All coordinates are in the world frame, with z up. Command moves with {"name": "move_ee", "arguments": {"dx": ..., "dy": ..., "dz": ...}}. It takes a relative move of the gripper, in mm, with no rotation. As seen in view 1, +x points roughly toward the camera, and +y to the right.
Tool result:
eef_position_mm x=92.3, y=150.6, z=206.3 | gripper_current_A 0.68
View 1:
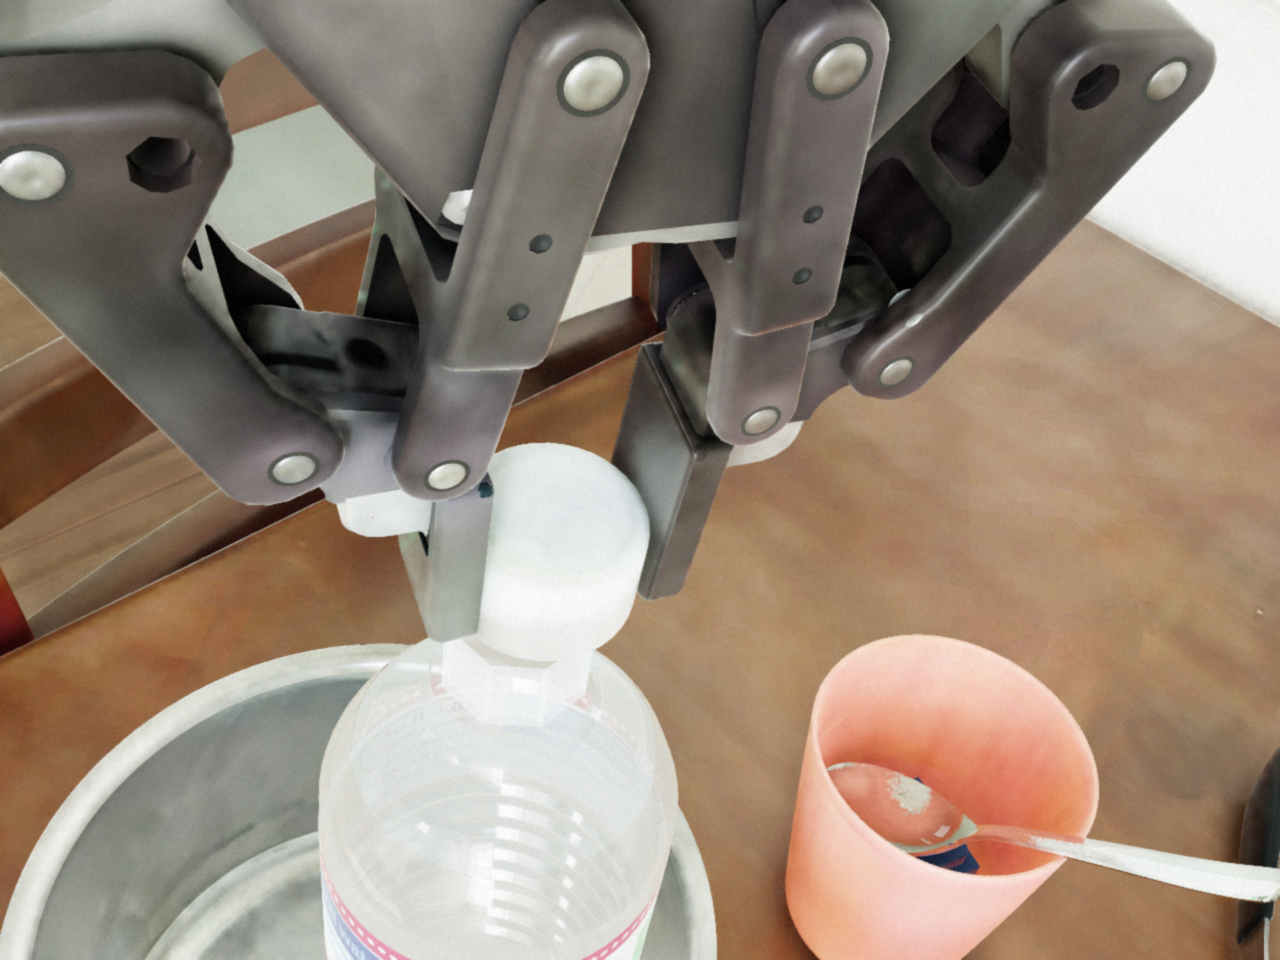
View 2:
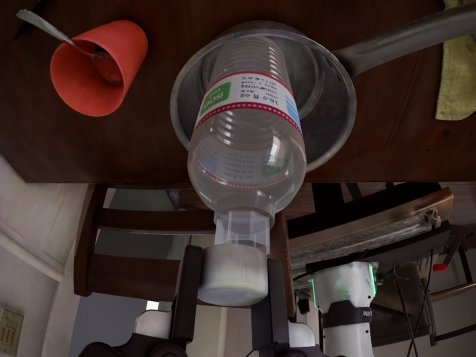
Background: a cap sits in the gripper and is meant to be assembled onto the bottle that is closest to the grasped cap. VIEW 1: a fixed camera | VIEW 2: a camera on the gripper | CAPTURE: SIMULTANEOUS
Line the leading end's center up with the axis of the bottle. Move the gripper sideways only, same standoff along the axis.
{"name": "move_ee", "arguments": {"dx": 4.0, "dy": -2.1, "dz": 0.0}}

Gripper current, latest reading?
0.68 A

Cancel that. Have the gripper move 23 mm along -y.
{"name": "move_ee", "arguments": {"dx": 0.0, "dy": -23.0, "dz": 0.0}}
